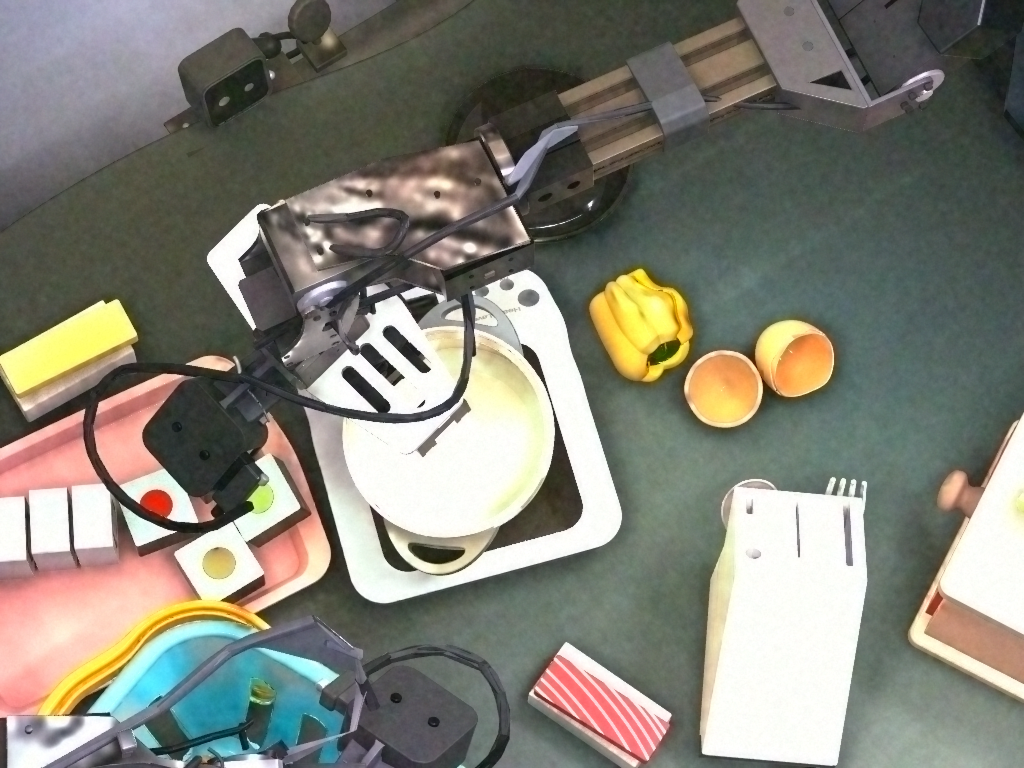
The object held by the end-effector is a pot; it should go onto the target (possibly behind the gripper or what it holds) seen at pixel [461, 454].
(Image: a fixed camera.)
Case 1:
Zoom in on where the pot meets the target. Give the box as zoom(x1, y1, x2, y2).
zoom(90, 138, 720, 768)
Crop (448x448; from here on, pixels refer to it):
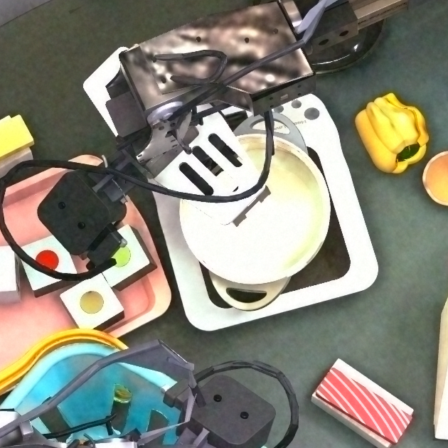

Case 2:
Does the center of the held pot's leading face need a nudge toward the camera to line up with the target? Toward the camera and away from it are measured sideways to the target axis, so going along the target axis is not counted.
Yes

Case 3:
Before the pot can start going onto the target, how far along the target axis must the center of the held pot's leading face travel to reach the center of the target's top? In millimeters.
Can't tell exactly from this far: roughly 0 to 57 mm. A closer look would help.
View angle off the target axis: 18°
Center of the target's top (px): x=264, y=225
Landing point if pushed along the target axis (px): x=264, y=223

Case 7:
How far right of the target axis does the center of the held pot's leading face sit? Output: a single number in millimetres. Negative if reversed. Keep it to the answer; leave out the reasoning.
0.3

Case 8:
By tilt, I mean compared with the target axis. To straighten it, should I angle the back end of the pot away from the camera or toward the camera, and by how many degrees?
Away from the camera, 12 degrees

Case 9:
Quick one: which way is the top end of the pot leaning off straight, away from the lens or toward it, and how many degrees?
Toward the lens, 12°
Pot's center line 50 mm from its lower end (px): x=255, y=209
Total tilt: 15°
